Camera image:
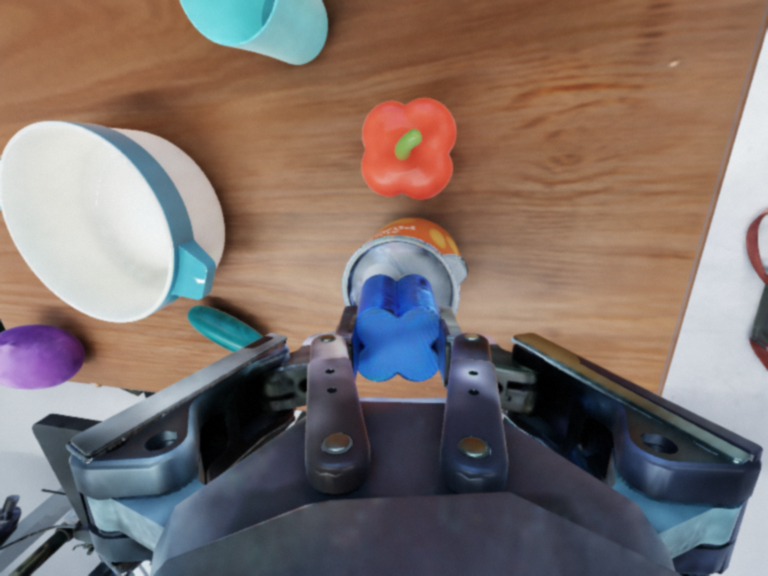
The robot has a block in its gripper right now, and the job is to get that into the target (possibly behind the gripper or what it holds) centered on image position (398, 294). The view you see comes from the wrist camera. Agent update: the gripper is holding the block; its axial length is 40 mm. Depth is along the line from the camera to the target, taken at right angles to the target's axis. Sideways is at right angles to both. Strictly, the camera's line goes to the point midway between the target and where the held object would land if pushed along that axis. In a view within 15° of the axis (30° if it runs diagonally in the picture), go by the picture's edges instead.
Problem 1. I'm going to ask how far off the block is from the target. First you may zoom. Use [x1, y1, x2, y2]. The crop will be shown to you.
[280, 170, 510, 400]
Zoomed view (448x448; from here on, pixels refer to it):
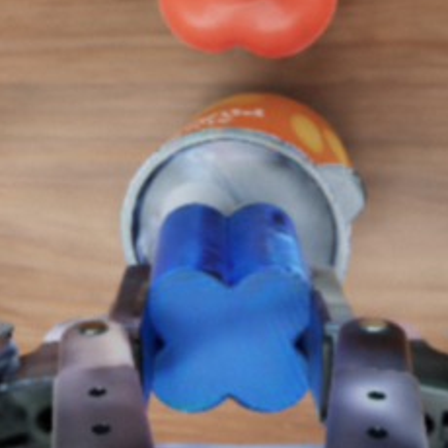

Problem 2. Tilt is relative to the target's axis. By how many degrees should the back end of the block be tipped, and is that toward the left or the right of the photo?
11°, toward the left.

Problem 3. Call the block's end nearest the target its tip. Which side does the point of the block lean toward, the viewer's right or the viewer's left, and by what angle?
The viewer's left, 11°

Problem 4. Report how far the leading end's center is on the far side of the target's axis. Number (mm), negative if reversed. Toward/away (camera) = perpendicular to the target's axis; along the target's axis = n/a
4

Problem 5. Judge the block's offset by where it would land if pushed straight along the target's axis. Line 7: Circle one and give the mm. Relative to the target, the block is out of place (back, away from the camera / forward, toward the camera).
Back, away from the camera, 4 mm

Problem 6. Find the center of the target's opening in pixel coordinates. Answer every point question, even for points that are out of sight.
[230, 242]

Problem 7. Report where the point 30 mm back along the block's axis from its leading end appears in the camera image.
[228, 321]

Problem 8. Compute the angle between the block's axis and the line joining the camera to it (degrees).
25°

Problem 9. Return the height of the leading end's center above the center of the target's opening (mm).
6 mm

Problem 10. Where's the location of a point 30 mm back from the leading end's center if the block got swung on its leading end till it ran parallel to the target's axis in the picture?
[202, 318]

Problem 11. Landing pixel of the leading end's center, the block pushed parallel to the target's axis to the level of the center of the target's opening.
[230, 257]
